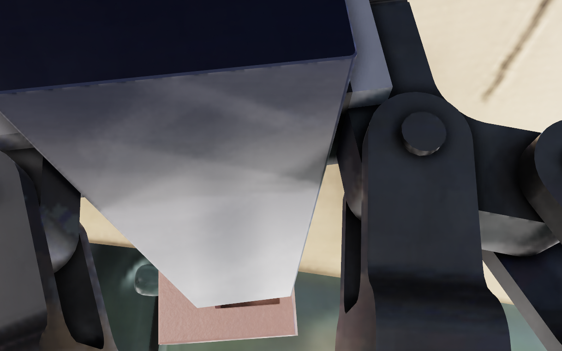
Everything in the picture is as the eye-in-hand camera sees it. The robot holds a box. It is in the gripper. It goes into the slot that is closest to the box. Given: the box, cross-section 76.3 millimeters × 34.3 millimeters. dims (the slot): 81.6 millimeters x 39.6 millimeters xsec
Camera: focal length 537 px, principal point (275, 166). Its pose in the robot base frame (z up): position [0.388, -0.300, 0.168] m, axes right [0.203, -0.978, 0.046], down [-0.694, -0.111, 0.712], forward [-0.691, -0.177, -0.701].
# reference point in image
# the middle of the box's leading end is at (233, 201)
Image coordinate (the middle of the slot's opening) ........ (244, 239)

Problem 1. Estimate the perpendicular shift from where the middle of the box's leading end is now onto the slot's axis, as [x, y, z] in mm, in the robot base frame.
[0.6, 14.9, -10.9]
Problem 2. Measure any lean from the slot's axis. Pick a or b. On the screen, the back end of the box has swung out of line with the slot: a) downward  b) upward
b
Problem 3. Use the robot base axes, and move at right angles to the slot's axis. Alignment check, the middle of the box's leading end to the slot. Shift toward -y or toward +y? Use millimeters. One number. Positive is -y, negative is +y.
-14.9
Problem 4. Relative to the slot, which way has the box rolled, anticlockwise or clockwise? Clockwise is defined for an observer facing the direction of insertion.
anticlockwise
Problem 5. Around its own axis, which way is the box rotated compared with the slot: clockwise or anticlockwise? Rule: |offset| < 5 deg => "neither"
neither
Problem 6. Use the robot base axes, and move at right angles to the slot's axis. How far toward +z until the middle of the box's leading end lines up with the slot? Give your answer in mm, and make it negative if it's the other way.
-10.9
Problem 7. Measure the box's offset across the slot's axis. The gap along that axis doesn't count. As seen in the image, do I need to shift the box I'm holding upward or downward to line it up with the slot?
upward
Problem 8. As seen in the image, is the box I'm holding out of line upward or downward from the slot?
downward
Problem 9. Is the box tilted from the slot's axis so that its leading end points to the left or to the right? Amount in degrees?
left, 5 deg
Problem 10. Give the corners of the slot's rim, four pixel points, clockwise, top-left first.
(211, 180), (271, 175), (279, 303), (215, 308)
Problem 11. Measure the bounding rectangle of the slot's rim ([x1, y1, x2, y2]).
[211, 175, 279, 308]
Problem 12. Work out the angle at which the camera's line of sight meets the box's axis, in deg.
18 deg
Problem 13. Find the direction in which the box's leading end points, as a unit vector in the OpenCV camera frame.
[-0.01, 0.37, 0.93]
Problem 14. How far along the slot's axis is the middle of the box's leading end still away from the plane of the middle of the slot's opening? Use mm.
Unclear from nearly end-on: probably 114 to 150 mm. A side view would settle it.
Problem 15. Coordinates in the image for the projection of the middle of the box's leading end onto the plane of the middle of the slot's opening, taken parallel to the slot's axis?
(267, 256)
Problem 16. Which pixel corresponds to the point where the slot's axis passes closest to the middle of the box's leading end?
(196, 175)
